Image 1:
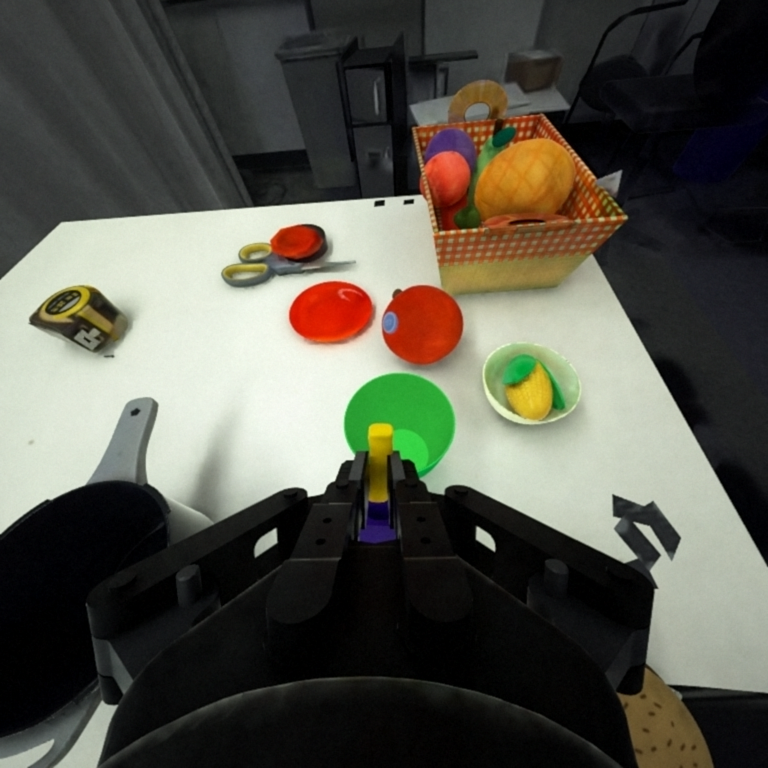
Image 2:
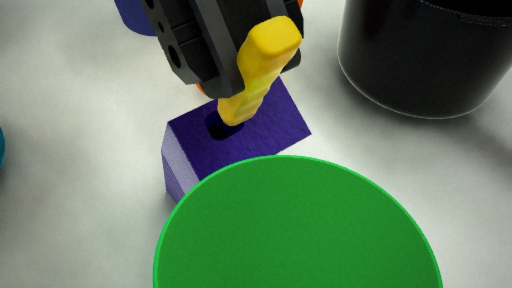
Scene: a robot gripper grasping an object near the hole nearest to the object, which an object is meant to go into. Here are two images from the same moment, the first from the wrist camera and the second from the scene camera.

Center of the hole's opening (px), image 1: [379, 512]
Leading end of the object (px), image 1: [377, 496]
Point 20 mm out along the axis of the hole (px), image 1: [381, 488]
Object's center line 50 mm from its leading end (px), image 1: [380, 431]
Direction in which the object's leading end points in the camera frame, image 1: [-0.04, 0.85, 0.53]
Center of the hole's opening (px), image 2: [224, 122]
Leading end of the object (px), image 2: [235, 111]
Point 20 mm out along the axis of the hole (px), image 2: [235, 107]
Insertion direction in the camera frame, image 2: [-0.25, 0.19, 0.95]
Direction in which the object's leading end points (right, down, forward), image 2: [-0.23, 0.28, 0.93]
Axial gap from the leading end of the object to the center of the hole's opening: 13 mm
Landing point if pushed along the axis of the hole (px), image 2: [228, 120]
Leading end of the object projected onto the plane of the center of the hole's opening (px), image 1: [376, 512]
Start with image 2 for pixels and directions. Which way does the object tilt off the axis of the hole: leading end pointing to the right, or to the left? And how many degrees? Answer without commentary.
Right, 1°
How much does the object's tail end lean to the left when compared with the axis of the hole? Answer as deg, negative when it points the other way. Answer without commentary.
1
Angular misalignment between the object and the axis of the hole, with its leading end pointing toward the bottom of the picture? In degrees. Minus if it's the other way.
5
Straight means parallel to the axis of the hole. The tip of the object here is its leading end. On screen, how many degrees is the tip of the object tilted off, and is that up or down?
5°, down
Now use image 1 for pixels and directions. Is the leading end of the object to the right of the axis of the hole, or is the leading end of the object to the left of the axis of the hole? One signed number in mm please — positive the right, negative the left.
-2
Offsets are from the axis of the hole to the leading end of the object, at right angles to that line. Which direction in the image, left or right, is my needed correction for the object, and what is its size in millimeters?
Right, 2 mm
